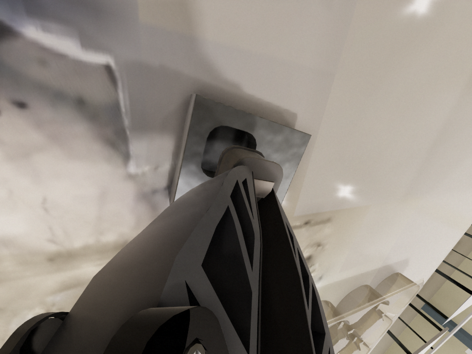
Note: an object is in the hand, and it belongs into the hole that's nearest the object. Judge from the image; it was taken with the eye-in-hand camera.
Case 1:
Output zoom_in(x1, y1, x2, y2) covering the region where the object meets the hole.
zoom_in(170, 130, 280, 240)
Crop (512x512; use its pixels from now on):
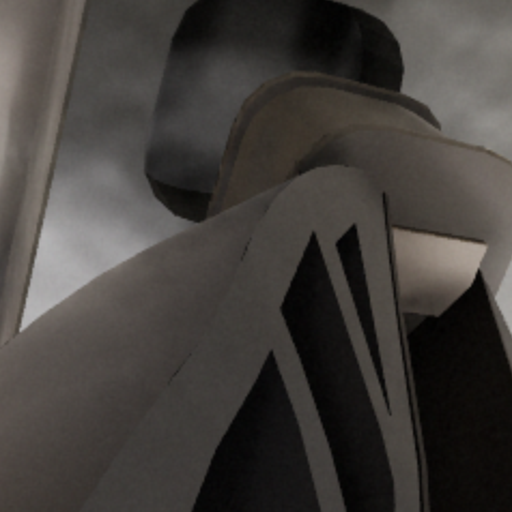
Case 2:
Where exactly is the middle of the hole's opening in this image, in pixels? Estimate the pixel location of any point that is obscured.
x=279, y=118
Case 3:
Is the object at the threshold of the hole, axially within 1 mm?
No
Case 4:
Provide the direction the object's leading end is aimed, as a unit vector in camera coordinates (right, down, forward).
[-0.32, -0.41, 0.86]
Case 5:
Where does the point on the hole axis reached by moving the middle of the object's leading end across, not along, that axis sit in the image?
x=310, y=146
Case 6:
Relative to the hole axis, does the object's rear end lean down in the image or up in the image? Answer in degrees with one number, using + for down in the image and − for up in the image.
0
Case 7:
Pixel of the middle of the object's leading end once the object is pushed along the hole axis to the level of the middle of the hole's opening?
x=293, y=158
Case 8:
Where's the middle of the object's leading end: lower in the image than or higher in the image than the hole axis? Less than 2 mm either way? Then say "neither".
Lower
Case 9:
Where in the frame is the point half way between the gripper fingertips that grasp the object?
x=376, y=241
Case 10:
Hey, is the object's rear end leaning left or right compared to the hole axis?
Left
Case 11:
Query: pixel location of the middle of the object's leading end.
x=325, y=189
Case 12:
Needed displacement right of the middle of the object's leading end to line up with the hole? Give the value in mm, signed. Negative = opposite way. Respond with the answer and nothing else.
-2
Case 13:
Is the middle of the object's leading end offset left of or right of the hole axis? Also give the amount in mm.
Right, 2 mm
